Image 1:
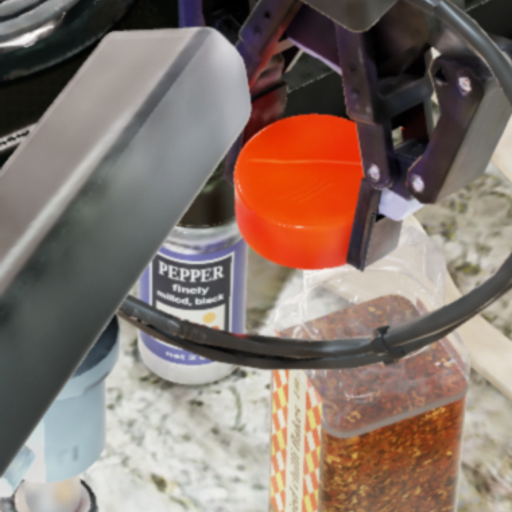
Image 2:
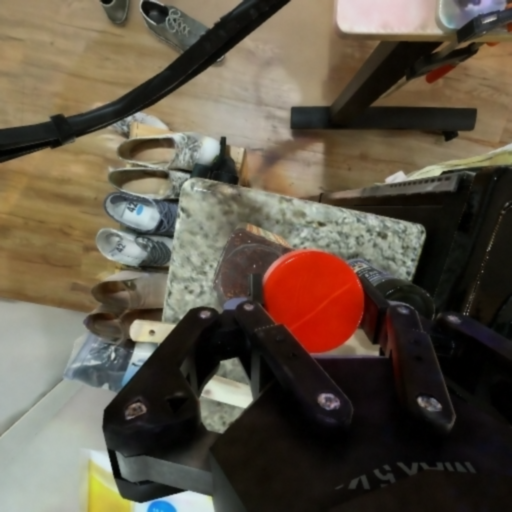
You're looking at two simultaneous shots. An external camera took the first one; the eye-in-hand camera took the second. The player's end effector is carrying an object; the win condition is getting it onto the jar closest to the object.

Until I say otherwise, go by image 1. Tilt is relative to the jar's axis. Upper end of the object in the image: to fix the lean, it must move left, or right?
right
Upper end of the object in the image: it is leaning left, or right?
left
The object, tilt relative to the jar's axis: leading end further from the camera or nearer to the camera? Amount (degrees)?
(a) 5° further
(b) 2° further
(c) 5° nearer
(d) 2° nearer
a
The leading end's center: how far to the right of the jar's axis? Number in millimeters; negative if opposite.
-22.4
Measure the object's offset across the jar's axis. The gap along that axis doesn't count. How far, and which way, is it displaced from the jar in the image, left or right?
22.4 mm left
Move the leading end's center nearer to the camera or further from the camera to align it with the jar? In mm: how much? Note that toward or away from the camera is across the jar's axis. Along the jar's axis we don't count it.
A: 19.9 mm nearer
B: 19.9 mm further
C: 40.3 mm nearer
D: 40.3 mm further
A
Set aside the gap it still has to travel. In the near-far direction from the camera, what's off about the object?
It's too far from the camera.
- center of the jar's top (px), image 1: (375, 267)
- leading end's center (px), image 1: (315, 211)
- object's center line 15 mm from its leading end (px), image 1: (314, 183)
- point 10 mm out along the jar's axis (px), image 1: (377, 246)
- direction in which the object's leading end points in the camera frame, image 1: [0.00, 0.67, 0.74]
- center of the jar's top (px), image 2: (256, 289)
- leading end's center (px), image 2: (305, 295)
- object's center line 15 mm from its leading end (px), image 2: (310, 300)
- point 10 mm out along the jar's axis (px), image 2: (256, 294)
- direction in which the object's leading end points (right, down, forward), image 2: [0.00, -0.07, 1.00]
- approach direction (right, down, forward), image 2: [0.00, -0.18, 0.98]
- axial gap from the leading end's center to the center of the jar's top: 5.9 mm
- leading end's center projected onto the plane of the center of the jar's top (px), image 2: (303, 292)
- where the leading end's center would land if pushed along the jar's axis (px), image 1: (314, 223)
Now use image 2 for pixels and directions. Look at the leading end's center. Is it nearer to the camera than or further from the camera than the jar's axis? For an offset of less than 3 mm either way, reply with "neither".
further
